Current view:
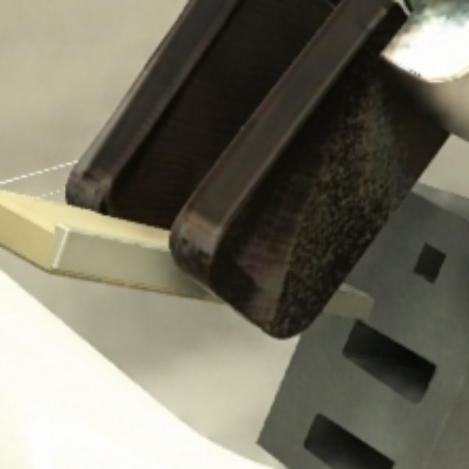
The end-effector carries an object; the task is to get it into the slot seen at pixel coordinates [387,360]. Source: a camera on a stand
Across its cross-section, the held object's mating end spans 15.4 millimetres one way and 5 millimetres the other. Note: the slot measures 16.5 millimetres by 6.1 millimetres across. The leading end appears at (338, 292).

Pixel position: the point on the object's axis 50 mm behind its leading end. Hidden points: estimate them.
(53, 235)
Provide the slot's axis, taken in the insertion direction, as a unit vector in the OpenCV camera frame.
[0.63, 0.10, 0.77]
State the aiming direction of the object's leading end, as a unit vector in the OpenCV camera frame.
[0.52, 0.07, 0.85]
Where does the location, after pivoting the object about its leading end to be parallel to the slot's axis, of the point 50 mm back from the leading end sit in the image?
(10, 222)
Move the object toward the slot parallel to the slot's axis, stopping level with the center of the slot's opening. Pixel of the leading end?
(378, 301)
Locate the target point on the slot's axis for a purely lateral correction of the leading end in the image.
(347, 353)
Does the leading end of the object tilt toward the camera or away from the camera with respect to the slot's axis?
Away
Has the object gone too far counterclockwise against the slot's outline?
Yes
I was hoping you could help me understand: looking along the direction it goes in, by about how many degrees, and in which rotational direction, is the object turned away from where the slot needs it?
3° counterclockwise
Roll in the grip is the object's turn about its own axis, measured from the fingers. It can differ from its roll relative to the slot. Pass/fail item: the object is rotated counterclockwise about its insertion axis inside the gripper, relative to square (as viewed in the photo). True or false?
True
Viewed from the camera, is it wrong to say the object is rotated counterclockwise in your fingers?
No
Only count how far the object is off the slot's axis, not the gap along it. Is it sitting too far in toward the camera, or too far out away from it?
Too far out away from it
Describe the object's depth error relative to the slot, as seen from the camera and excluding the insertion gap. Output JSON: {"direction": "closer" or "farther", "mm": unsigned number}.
{"direction": "farther", "mm": 3.7}
